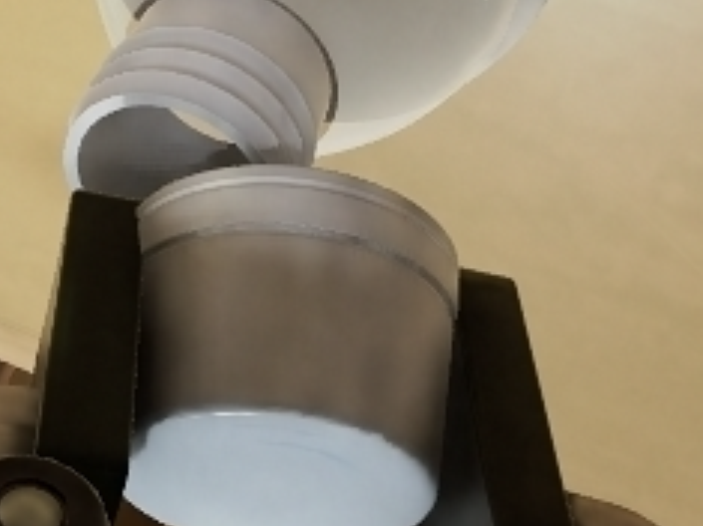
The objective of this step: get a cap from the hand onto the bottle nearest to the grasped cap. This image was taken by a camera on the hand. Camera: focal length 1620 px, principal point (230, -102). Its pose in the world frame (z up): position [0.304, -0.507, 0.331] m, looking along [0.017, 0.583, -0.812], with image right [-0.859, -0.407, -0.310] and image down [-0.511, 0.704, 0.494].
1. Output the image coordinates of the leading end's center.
(289, 257)
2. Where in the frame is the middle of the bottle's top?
(169, 186)
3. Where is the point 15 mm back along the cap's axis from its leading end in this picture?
(277, 401)
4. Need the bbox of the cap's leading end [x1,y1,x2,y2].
[122, 161, 457, 340]
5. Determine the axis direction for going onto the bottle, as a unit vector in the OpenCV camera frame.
[0.31, -0.49, 0.81]
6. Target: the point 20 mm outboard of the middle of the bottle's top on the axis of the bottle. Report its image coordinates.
(100, 315)
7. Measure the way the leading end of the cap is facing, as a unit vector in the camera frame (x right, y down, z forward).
[0.10, -0.72, 0.68]
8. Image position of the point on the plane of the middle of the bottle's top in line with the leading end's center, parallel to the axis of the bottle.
(323, 175)
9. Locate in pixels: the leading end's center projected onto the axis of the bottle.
(127, 266)
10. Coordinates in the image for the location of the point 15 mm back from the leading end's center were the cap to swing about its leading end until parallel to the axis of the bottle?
(242, 369)
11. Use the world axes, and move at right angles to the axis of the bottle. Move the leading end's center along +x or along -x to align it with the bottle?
+x
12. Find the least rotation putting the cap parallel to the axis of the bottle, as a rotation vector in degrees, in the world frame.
[9, 17, 0]
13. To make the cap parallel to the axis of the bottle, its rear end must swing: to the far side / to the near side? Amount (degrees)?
11 degrees to the near side
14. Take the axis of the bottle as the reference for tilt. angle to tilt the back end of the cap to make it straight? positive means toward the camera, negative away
+11°
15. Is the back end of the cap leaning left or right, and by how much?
Right, 16°
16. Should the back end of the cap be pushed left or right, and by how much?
Left, 16°
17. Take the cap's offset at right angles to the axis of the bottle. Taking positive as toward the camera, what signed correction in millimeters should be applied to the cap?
-11.5 mm
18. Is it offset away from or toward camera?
Toward
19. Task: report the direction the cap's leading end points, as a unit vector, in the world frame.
[0.30, -0.15, -0.94]
